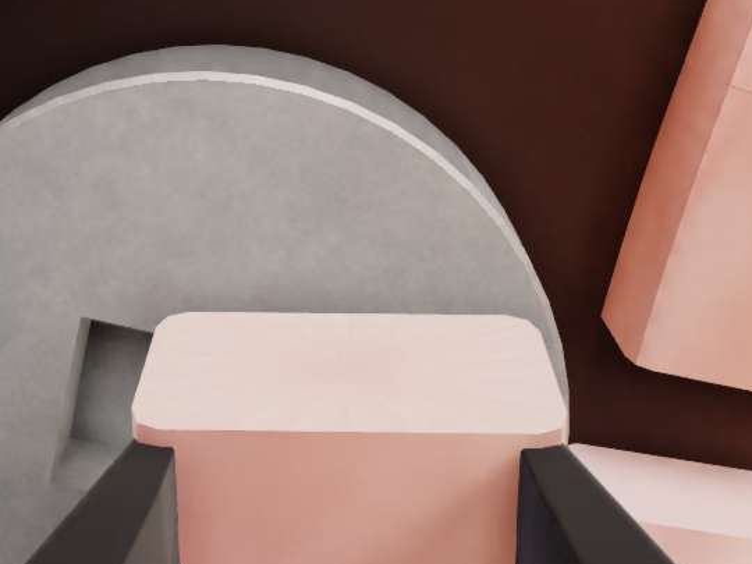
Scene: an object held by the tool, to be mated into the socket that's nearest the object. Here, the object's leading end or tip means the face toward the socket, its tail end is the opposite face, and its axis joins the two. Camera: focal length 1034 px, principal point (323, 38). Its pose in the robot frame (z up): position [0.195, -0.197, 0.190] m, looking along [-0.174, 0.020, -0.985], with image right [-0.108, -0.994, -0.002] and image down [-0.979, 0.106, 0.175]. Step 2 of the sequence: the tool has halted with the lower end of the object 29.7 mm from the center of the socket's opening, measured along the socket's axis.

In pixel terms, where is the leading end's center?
(348, 411)

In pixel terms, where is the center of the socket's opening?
(205, 429)

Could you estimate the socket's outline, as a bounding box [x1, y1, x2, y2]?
[48, 316, 365, 537]

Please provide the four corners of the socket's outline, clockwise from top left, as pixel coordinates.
(79, 316), (365, 374), (325, 537), (48, 482)

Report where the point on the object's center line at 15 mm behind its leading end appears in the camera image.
(349, 512)

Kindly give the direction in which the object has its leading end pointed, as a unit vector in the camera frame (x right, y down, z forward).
[0.01, -0.29, 0.96]

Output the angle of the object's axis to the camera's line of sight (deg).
36°

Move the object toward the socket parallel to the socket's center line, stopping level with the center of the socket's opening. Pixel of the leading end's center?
(343, 295)

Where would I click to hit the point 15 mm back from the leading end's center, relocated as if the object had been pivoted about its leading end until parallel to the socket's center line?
(351, 496)

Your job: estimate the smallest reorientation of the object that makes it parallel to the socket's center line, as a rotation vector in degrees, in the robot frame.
[1, 6, 0]

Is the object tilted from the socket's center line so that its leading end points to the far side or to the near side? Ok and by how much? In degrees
near side, 7°

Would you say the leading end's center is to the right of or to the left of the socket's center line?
right

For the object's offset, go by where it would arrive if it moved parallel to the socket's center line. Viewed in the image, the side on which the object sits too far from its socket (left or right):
Right

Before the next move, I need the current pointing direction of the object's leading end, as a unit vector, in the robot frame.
[0.11, -0.03, -0.99]

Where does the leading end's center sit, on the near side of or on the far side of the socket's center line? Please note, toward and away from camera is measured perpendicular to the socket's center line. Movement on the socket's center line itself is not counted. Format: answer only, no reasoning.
near side

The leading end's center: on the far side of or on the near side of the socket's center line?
near side

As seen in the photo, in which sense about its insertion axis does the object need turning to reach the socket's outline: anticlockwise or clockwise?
clockwise

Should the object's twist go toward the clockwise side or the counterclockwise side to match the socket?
clockwise

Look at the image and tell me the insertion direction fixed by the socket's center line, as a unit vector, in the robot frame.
[0.00, 0.00, -1.00]
